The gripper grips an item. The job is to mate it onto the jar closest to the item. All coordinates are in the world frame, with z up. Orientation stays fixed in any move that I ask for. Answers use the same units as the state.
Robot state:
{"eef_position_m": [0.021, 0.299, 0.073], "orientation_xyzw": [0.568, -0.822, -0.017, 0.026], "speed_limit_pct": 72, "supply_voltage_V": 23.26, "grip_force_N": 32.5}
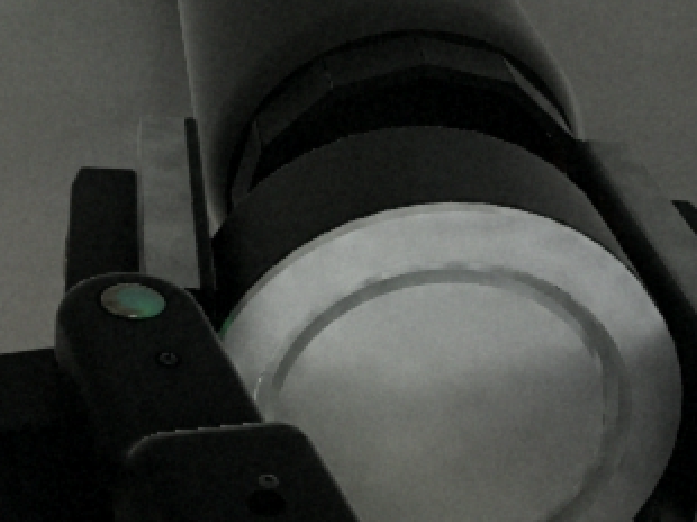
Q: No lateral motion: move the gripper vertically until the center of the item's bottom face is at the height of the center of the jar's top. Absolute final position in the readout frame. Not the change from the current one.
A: [0.021, 0.299, 0.060]

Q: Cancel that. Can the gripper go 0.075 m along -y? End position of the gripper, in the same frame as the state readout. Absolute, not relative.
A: [0.021, 0.224, 0.073]

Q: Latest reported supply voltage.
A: 23.26 V
